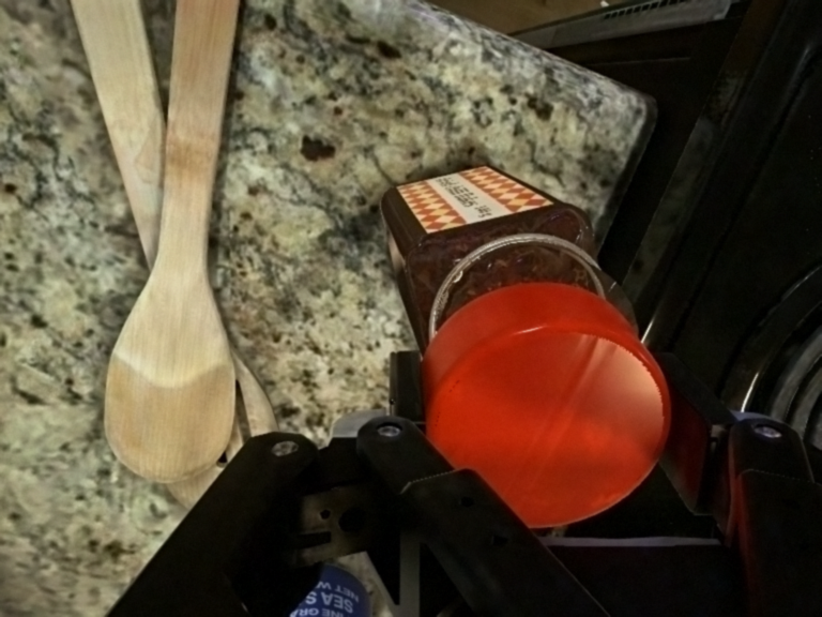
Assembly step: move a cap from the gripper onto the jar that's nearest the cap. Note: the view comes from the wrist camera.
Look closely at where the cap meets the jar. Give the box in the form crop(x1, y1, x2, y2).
crop(320, 147, 790, 617)
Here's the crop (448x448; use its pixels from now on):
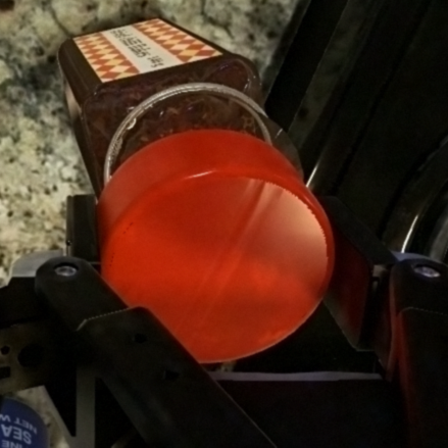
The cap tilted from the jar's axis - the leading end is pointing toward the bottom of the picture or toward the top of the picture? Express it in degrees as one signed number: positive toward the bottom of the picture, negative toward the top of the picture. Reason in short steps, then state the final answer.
Leading end at (199, 226)
20 mm back along its center line: (215, 270)
If it were straight, that would be at (223, 262)
The difference has a component of 7.8 px toward the bottom of the picture
At about 3.83 px/mm, that's 7.8 / 3.83 = 2.0 mm
Its rear end leans asin(2.0 / 20) = 6° that way, so its leading end points toward the top of the picture
So: -6
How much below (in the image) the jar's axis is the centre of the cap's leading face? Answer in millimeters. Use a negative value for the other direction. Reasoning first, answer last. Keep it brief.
Leading end at (199, 226), jar at (214, 197)
Gap along the axis ≈ 6.3 mm
Pushed straight on, it lands at (192, 216)
Its miss has a component of 18.1 px toward the bottom of the picture
Scale that way ≈ 3.41 px/mm
Offset = 18.1 / 3.41 = 5.3 mm
So: 5.3
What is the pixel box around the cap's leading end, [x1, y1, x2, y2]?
[92, 128, 306, 312]
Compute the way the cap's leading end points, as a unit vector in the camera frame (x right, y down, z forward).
[-0.03, -0.41, 0.91]
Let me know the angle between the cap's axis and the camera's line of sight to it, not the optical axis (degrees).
33°
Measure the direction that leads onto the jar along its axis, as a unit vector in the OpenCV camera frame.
[-0.12, -0.32, 0.94]
